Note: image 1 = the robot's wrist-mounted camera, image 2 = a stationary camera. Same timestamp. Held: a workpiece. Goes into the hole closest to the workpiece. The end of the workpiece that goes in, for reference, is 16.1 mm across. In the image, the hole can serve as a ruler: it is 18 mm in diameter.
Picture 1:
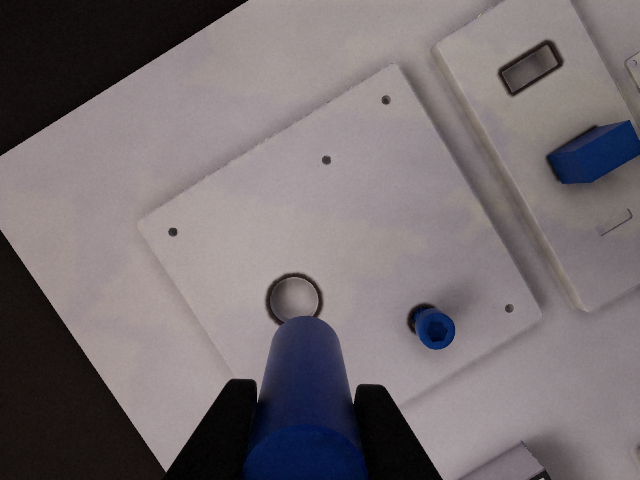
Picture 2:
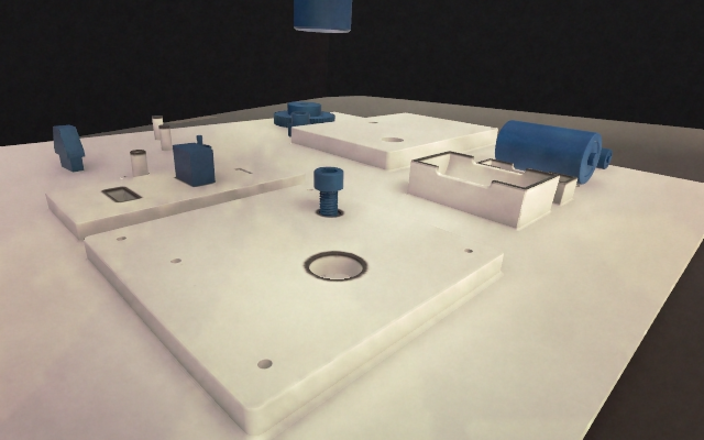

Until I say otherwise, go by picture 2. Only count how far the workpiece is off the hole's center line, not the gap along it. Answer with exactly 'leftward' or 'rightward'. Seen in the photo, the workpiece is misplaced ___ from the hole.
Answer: leftward
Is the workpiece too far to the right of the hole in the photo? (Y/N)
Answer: N
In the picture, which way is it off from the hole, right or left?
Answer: left
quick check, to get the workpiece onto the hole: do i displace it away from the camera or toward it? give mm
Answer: toward the camera, 3.4 mm
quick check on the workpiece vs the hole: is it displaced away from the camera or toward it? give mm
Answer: away from the camera, 3.4 mm
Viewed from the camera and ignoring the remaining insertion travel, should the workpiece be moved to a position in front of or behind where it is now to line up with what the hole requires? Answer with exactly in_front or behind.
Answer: in_front
